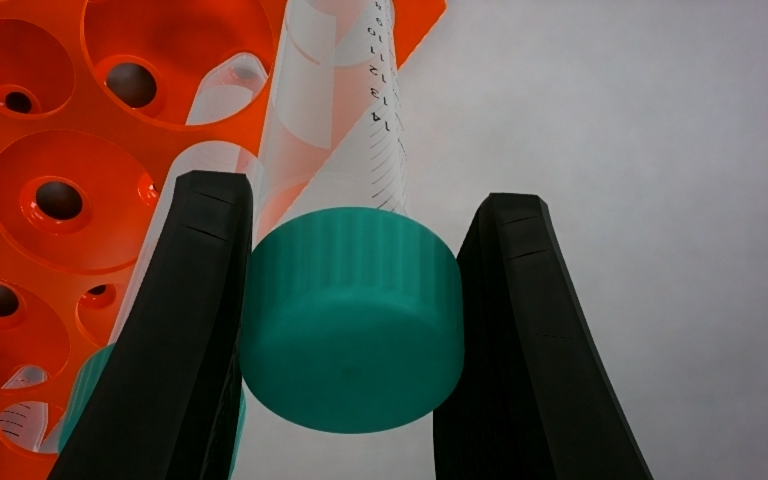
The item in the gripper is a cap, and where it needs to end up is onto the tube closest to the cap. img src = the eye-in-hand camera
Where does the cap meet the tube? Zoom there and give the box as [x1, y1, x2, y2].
[140, 70, 550, 480]
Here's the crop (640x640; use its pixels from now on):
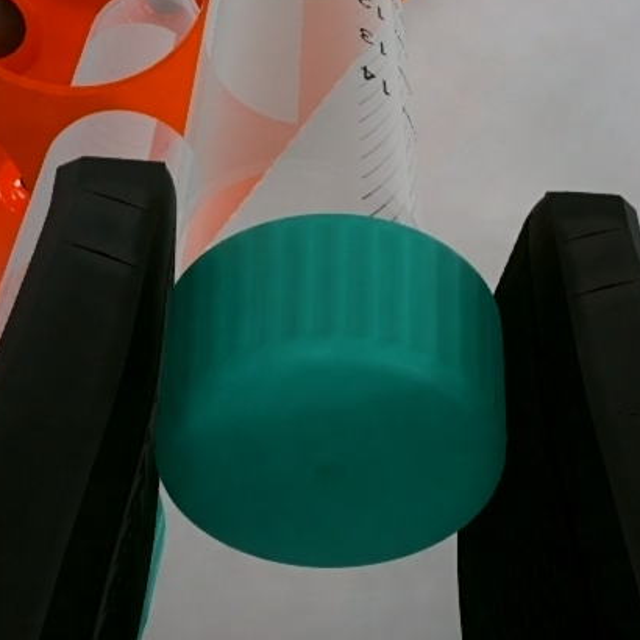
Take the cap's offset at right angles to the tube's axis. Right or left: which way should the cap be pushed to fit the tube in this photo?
It should be pushed to the left.
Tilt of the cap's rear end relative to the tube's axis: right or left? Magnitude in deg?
left, 0.4°
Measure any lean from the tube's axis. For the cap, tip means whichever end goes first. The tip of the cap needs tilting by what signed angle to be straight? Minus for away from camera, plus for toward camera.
-8.5°
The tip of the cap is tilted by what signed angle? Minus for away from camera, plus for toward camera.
+8.5°
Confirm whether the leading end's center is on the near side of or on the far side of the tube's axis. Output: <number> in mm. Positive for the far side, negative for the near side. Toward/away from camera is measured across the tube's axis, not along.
3
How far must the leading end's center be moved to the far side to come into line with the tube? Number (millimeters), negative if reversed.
-3
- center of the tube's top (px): (296, 274)
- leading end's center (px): (331, 338)
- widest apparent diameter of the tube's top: 266 px
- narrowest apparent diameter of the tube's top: 218 px
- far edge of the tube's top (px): (295, 379)
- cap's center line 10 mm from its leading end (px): (330, 464)
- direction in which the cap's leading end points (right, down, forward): [-0.02, -0.68, 0.73]
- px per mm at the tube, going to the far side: 13.0
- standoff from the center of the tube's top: 3 mm
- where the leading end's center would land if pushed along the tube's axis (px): (331, 311)
